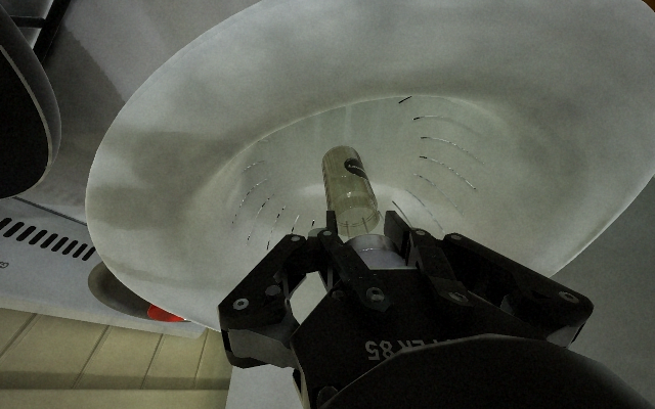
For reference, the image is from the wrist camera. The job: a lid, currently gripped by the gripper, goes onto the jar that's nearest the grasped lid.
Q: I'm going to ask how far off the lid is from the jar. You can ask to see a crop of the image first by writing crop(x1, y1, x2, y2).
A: crop(320, 170, 460, 310)
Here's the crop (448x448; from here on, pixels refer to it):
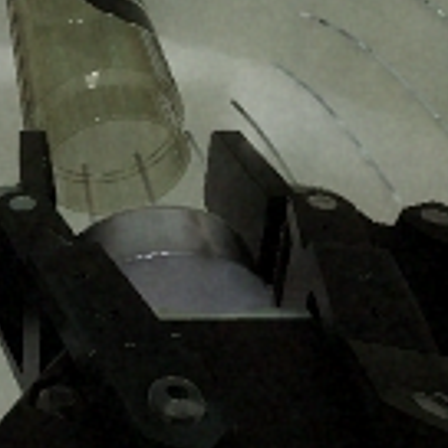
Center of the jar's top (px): (115, 169)
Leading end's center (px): (150, 283)
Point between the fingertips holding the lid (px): (124, 163)
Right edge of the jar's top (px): (191, 150)
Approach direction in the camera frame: [-0.09, -0.69, 0.71]
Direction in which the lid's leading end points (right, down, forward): [-0.04, -0.52, 0.86]
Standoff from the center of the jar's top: 33 mm
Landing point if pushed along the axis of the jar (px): (119, 167)

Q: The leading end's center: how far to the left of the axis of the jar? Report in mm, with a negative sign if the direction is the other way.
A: -1

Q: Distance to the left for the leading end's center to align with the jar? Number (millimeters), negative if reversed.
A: 1

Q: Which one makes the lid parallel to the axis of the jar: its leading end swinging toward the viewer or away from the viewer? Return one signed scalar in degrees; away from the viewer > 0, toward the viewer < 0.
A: -13
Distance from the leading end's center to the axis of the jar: 1 mm
